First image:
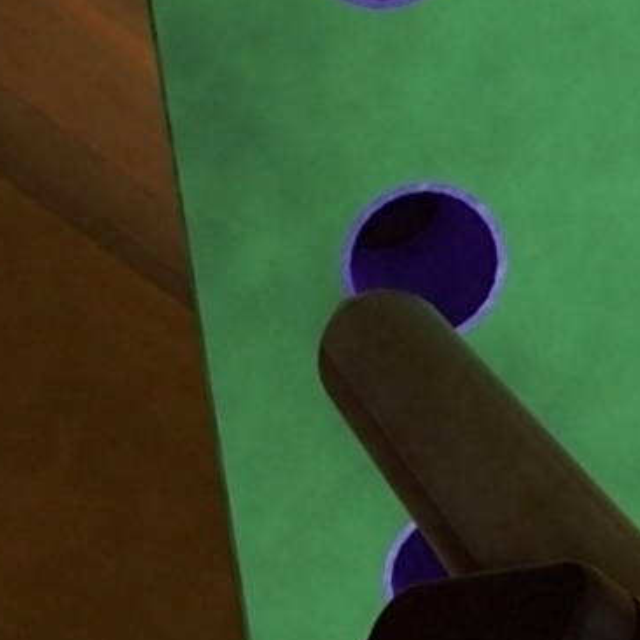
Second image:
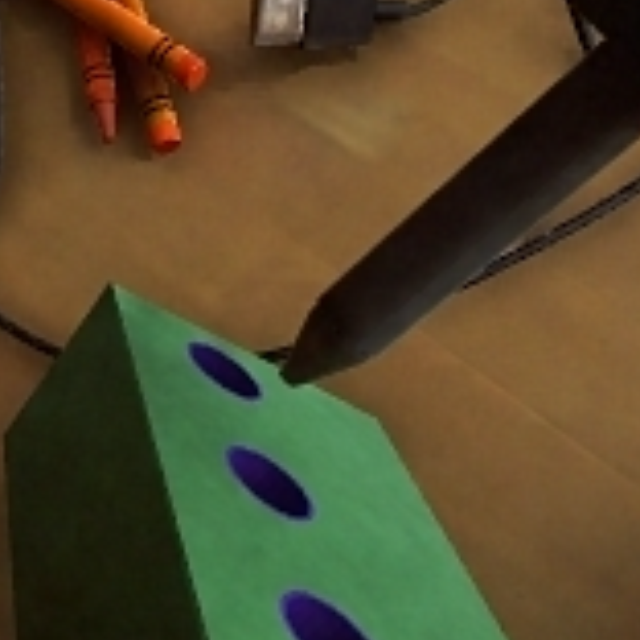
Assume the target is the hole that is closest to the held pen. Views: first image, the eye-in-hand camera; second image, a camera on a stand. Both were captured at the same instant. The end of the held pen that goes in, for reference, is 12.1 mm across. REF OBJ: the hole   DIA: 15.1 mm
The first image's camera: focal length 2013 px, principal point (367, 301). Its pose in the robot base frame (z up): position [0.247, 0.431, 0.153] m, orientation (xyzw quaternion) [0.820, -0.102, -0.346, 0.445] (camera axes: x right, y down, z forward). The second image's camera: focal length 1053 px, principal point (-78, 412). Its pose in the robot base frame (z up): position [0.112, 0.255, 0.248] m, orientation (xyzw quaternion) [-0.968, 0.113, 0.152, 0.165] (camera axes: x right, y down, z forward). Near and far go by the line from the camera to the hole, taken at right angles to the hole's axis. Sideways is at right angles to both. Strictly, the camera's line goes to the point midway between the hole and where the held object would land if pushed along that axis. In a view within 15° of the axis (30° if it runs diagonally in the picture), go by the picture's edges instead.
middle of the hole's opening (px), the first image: (424, 264)
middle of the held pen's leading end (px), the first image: (349, 311)
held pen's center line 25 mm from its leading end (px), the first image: (425, 407)
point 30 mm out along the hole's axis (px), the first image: (475, 350)
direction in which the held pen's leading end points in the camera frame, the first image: [-0.26, -0.31, 0.92]
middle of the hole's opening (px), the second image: (270, 482)
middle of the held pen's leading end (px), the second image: (284, 381)
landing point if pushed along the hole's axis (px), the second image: (221, 456)
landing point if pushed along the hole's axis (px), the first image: (332, 268)
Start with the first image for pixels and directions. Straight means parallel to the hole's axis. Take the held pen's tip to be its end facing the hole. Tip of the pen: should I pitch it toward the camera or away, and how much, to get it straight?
Away, 6.0°
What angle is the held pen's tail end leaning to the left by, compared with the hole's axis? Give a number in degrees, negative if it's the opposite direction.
-5.9
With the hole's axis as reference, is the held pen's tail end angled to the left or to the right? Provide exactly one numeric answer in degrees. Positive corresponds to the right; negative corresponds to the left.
+5.9
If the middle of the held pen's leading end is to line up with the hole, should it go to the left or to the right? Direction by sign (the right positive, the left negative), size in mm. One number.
+8.5
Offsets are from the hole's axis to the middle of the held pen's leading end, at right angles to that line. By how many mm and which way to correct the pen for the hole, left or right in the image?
8.5 mm right
